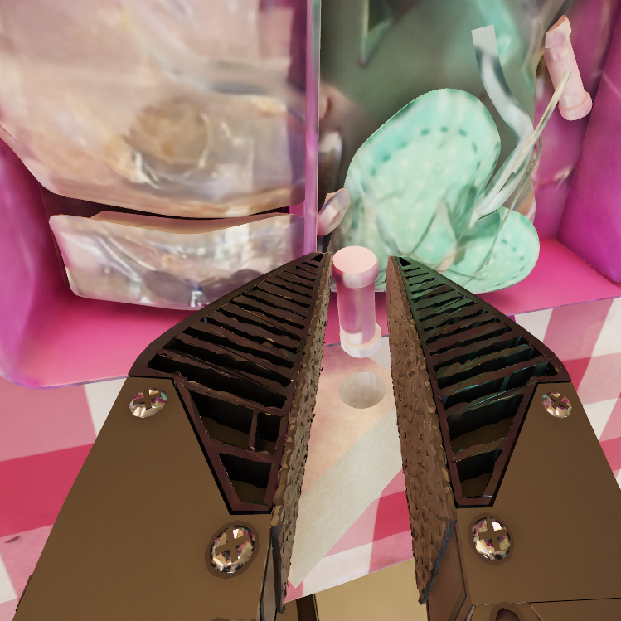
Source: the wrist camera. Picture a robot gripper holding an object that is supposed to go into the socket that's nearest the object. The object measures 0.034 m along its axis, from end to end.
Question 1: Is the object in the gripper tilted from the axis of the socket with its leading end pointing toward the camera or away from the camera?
away

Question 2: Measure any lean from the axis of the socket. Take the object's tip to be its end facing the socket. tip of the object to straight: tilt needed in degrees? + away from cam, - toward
-8°

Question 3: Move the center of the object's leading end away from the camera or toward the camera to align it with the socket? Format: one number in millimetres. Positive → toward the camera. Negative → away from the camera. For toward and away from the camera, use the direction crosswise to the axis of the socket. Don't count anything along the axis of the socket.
0.4
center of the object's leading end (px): (361, 343)
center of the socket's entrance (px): (362, 389)
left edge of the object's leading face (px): (340, 344)
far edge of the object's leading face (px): (360, 327)
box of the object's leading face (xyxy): [340, 327, 381, 359]
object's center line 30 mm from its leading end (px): (360, 268)
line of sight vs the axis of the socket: 43 degrees
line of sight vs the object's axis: 40 degrees
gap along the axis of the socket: 19.5 mm
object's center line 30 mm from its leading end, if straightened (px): (358, 259)
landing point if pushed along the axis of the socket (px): (362, 388)
